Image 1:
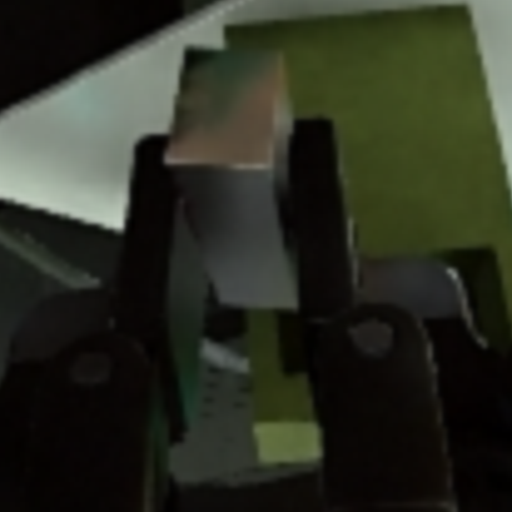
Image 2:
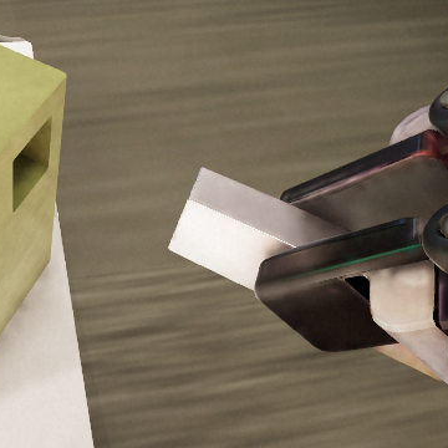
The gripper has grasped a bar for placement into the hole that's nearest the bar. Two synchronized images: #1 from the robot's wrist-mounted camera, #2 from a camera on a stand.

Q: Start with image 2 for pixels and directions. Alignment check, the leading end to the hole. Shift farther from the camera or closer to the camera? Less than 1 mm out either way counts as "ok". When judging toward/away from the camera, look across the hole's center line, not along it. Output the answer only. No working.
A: Closer

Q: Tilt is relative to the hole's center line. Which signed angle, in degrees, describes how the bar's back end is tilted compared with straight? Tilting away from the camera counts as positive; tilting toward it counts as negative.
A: +3.3°

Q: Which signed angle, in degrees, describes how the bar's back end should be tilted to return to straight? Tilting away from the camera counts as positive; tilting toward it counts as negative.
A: -3.3°

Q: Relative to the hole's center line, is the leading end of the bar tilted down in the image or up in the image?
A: Down

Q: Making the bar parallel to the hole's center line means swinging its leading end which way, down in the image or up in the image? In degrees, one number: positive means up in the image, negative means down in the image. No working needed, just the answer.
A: 1.7

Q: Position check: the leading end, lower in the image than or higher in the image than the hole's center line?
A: Higher

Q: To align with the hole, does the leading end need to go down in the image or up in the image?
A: Down

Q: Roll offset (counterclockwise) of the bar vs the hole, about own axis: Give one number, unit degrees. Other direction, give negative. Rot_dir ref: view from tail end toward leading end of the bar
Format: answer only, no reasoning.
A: -11.3

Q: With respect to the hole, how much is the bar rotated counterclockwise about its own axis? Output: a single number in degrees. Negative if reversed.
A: -11.3

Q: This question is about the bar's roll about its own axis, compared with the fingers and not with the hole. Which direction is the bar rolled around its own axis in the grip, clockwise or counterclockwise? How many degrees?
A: 10.7 degrees clockwise
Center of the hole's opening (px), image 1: [319, 316]
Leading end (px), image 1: [264, 258]
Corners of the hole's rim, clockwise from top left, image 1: [271, 268], [354, 259], [369, 366], [281, 376]
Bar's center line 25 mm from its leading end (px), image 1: [250, 204]
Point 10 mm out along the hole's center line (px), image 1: [320, 302]
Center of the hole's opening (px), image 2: [32, 164]
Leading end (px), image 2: [183, 207]
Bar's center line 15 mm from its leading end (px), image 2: [247, 236]
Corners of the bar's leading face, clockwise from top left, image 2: [201, 165], [181, 214], [165, 249], [187, 199]
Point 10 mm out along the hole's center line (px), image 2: [68, 183]
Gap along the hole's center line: 35.1 mm
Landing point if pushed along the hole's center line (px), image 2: [52, 143]
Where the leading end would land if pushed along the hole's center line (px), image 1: [268, 311]

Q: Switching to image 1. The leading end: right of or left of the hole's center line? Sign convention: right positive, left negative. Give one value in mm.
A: -10.0

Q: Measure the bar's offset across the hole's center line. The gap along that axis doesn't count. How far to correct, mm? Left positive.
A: -10.0 mm
